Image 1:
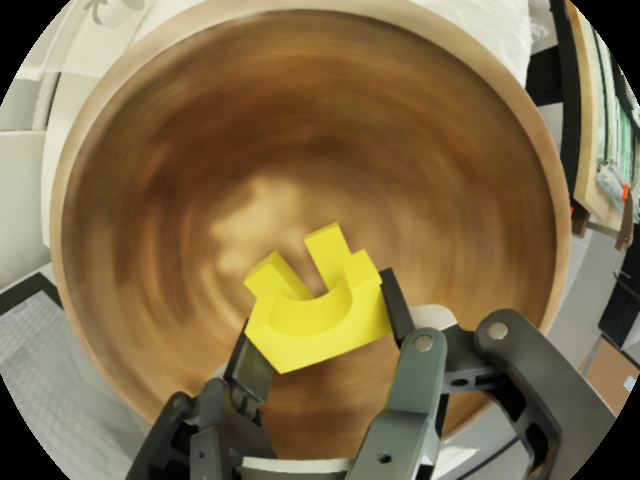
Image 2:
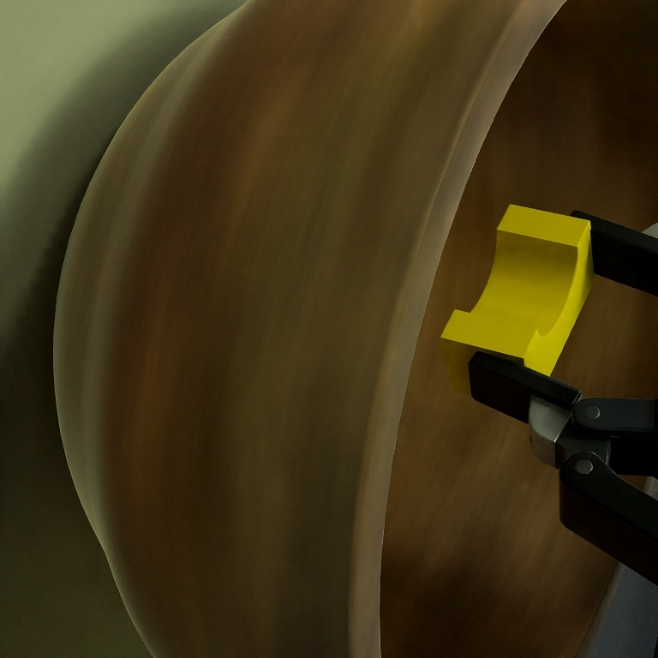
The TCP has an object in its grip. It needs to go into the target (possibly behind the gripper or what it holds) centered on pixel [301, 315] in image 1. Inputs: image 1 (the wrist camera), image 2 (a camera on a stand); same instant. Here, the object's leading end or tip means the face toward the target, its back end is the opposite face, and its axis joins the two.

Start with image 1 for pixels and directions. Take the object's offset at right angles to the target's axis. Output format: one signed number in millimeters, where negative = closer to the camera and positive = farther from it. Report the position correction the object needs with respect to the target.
17.3
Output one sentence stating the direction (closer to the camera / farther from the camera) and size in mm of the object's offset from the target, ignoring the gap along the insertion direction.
The object is 17.3 mm closer to the camera.
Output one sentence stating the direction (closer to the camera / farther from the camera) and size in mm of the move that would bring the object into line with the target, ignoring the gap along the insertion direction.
Move it 17.3 mm farther from the camera.
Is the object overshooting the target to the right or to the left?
right
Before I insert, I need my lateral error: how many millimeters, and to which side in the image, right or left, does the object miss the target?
10.1 mm, right
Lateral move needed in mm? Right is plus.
-10.1 mm
